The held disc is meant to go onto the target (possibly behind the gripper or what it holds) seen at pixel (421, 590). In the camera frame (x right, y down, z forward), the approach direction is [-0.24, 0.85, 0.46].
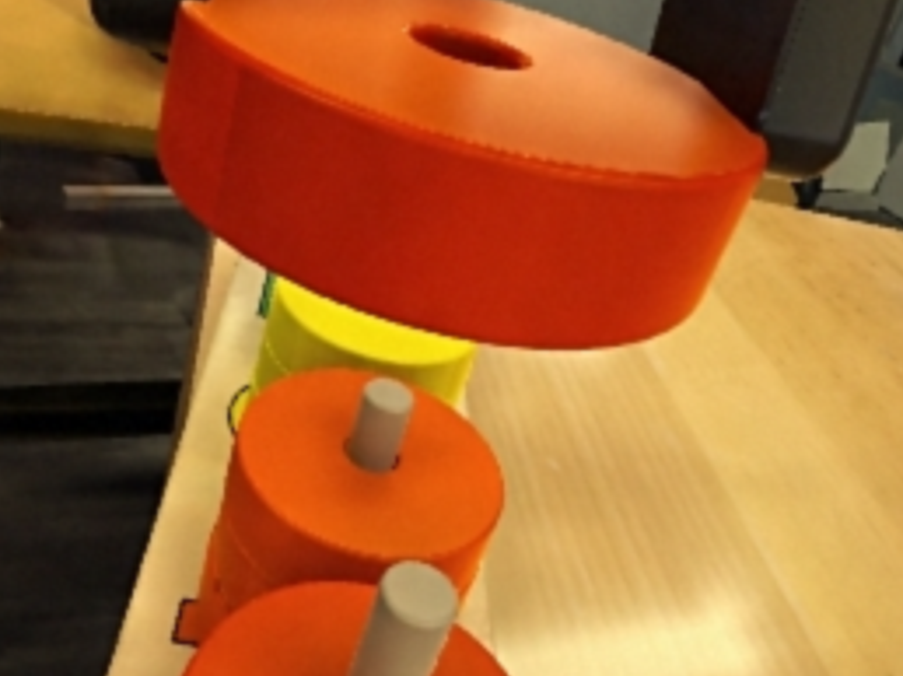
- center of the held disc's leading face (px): [432, 193]
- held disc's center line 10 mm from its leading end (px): [475, 51]
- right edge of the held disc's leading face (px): [700, 281]
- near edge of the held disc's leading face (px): [363, 319]
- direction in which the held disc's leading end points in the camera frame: [-0.23, 0.86, 0.46]
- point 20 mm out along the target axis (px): [494, 403]
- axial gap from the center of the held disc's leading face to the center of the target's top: 3.40 cm
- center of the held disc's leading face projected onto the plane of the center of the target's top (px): [322, 549]
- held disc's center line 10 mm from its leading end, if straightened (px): [476, 51]
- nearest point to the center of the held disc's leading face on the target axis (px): [559, 237]
